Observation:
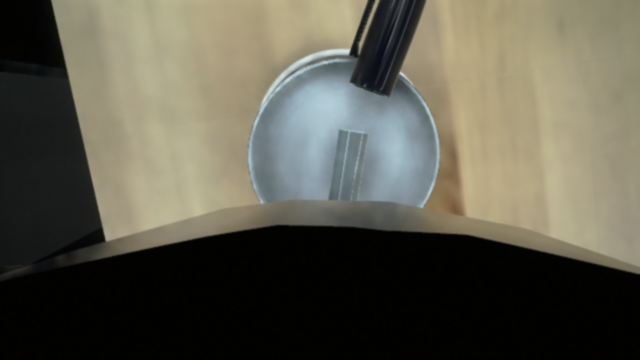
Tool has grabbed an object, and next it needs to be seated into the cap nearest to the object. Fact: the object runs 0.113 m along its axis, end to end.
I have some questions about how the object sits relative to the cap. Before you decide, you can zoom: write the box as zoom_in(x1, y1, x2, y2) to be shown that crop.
zoom_in(270, 40, 450, 220)
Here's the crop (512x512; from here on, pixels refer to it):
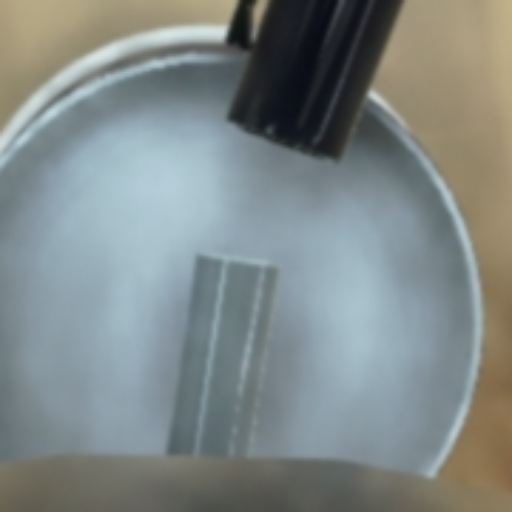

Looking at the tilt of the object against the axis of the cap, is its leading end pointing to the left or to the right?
left

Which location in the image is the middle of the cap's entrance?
[282, 143]

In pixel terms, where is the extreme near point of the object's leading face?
[237, 261]

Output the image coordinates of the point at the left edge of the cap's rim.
[235, 125]

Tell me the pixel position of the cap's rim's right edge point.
[329, 160]

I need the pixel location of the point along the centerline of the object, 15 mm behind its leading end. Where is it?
[216, 398]

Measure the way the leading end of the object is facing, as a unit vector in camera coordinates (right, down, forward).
[0.15, -0.98, -0.16]

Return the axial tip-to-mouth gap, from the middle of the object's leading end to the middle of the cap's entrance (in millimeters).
13 mm

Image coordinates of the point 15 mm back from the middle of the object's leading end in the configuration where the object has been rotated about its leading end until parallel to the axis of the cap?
[187, 391]

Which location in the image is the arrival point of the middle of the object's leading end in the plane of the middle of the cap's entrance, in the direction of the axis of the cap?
[282, 142]
